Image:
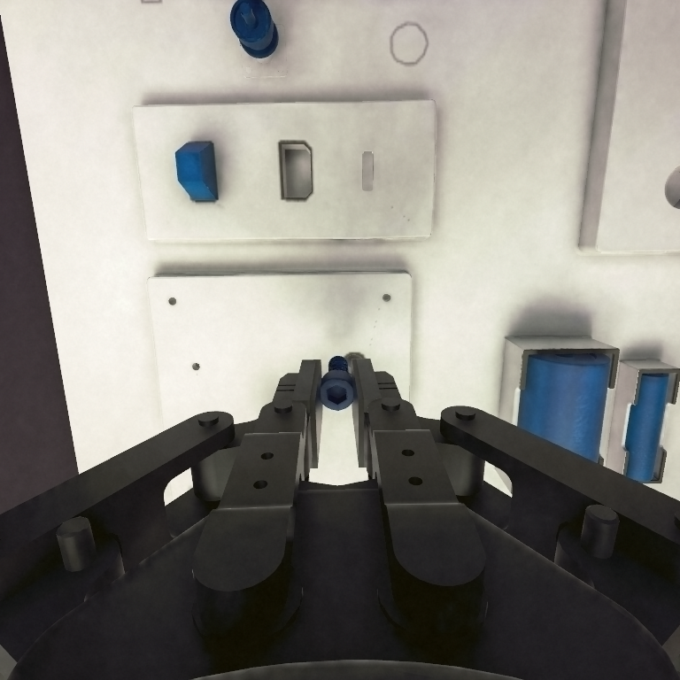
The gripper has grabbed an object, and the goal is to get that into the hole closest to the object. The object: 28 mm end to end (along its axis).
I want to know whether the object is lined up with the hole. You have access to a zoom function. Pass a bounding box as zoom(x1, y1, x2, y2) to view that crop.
zoom(290, 310, 390, 410)
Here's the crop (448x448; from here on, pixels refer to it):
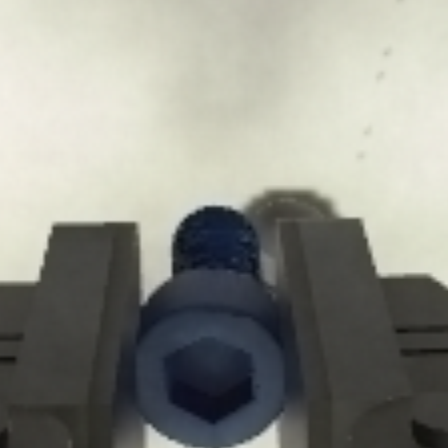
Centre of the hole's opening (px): x=291, y=247
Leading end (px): x=215, y=244
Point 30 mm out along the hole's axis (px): x=299, y=354
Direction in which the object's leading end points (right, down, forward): [0.01, -0.32, 0.95]
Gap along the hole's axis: 11.4 mm
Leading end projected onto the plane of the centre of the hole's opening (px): x=217, y=209
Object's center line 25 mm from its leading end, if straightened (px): x=211, y=336
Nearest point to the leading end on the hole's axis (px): x=294, y=284
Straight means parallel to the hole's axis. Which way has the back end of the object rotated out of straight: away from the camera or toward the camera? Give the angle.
Away from the camera, 5°
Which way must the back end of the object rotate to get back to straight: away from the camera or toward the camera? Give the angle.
Toward the camera, 5°
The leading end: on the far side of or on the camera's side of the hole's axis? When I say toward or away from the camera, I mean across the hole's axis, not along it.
Camera's side
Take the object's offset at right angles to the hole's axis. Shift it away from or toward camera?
Away
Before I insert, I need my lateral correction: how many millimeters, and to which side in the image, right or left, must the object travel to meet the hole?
7.0 mm, right
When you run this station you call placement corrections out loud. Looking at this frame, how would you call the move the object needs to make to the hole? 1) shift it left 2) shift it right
2
